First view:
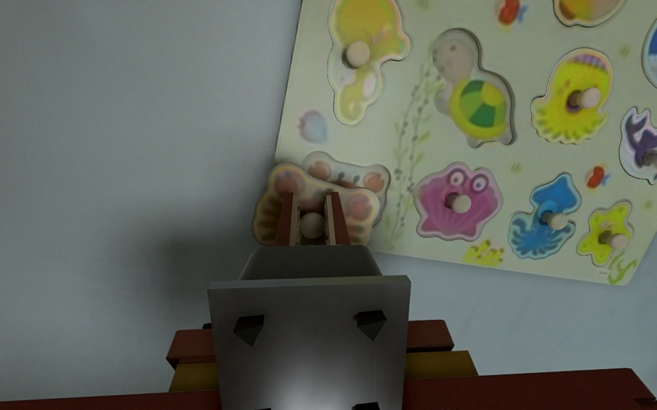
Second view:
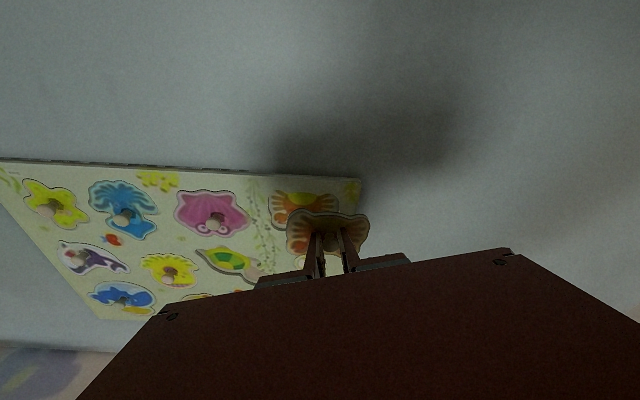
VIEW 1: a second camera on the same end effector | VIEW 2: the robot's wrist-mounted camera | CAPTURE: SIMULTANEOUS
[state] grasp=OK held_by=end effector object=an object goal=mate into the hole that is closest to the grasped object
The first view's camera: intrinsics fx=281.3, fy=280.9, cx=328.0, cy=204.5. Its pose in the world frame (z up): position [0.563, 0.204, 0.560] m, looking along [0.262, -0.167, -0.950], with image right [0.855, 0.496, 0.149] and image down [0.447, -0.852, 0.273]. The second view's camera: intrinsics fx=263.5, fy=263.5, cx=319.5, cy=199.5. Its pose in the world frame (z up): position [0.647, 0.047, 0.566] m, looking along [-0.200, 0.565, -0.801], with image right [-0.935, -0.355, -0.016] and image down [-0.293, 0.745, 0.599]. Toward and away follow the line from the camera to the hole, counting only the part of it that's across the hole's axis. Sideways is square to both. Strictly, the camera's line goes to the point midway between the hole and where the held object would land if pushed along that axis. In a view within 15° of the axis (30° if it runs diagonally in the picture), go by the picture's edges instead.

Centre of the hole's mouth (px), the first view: (342, 193)
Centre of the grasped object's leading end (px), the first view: (316, 216)
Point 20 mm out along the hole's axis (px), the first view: (350, 202)
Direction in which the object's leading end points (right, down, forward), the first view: [-0.06, -0.24, 0.97]
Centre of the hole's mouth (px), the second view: (303, 213)
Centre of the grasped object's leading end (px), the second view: (326, 233)
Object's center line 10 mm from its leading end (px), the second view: (327, 243)
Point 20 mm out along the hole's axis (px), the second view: (301, 229)
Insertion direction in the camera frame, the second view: [0.02, -0.60, 0.80]
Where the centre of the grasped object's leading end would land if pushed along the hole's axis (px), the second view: (326, 207)
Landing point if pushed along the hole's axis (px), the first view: (310, 200)

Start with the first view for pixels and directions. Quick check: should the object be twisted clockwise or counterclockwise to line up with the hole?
counterclockwise

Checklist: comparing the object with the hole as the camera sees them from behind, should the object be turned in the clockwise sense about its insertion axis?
No

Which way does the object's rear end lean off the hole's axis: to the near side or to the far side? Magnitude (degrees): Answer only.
4 deg to the near side

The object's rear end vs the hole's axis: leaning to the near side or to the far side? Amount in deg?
4 deg to the near side

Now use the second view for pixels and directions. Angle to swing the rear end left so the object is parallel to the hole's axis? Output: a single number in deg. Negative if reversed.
5
